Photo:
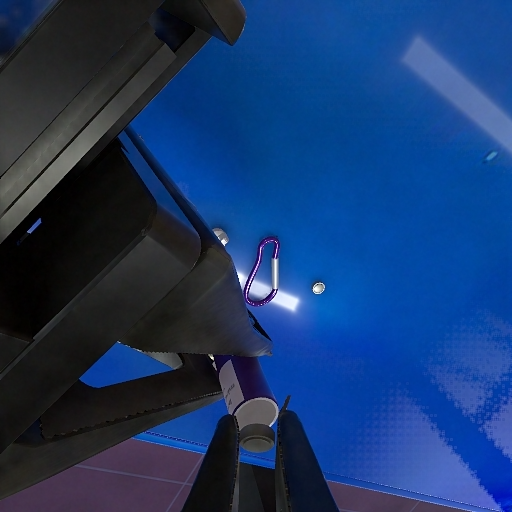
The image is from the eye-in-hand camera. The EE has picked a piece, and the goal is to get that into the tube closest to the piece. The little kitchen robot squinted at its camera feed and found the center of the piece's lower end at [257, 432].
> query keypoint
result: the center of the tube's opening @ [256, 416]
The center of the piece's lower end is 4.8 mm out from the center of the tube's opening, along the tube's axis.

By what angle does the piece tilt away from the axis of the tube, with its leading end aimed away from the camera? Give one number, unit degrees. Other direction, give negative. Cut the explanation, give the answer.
-10

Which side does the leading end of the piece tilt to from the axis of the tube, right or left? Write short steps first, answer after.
Leading end at [257, 432]
10 mm back along its center line: [256, 474]
If it were straight, that would be at [268, 466]
The difference has a component of 13.7 px left
At about 4.47 px/mm, that's 13.7 / 4.47 = 3.1 mm
Its tail end leans asin(3.1 / 10) = 18° that way, so its leading end points right
So: Right
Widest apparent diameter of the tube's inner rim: 42 px
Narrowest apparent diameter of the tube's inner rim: 30 px
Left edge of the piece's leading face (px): [239, 433]
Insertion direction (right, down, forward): [-0.25, -0.40, 0.88]
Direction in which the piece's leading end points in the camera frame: [0.02, -0.61, 0.79]
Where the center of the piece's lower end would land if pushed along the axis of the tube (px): [252, 417]
